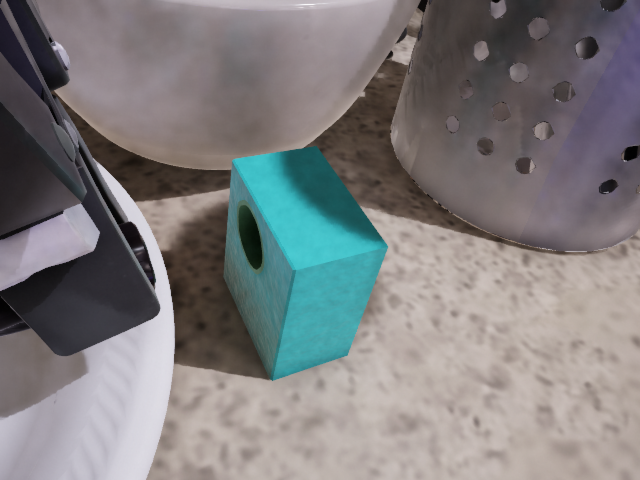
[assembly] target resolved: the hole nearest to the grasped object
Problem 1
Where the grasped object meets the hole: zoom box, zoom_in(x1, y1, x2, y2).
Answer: zoom_in(90, 130, 320, 360)
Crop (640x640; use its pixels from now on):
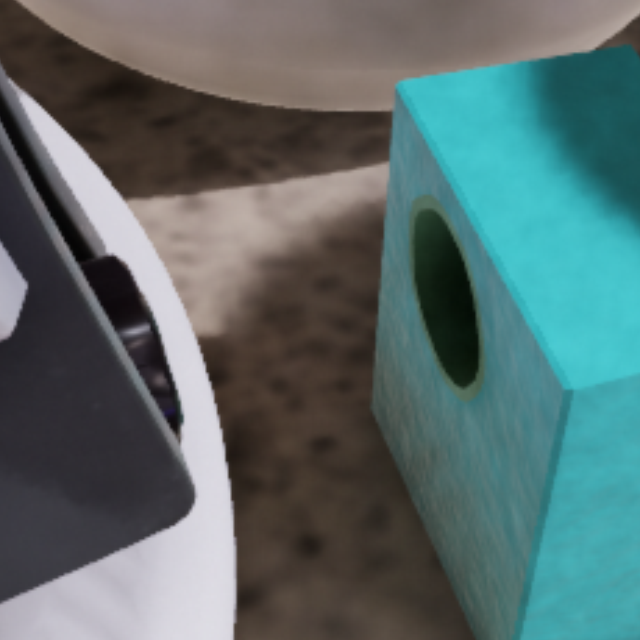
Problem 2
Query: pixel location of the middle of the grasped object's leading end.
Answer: (160, 350)
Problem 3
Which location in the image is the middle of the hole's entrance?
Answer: (444, 298)
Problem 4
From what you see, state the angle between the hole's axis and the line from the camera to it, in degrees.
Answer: 72.4 degrees
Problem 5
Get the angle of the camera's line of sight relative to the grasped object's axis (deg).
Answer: 86.3 degrees
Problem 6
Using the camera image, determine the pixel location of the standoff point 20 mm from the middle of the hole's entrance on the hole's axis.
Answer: (232, 344)
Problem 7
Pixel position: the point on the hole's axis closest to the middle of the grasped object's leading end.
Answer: (141, 364)
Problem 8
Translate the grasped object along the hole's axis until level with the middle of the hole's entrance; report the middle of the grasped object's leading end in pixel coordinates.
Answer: (489, 279)
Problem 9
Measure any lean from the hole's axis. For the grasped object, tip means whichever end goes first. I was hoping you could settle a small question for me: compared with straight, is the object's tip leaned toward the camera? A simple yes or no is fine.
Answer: Yes
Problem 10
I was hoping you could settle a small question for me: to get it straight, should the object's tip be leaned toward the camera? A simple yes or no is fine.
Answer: No
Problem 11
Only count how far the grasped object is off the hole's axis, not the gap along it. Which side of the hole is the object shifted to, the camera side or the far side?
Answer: The camera side, 13.6 mm.
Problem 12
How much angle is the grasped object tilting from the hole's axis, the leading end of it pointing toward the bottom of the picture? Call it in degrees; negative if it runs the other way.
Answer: -3.1
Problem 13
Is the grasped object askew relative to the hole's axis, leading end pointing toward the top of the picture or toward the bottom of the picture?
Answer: Up
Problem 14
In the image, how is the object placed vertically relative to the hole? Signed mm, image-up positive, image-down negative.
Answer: +0.8 mm
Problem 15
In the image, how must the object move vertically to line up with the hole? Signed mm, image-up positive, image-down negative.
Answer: -0.8 mm
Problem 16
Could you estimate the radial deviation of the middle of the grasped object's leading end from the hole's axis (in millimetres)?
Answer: 13.6 mm
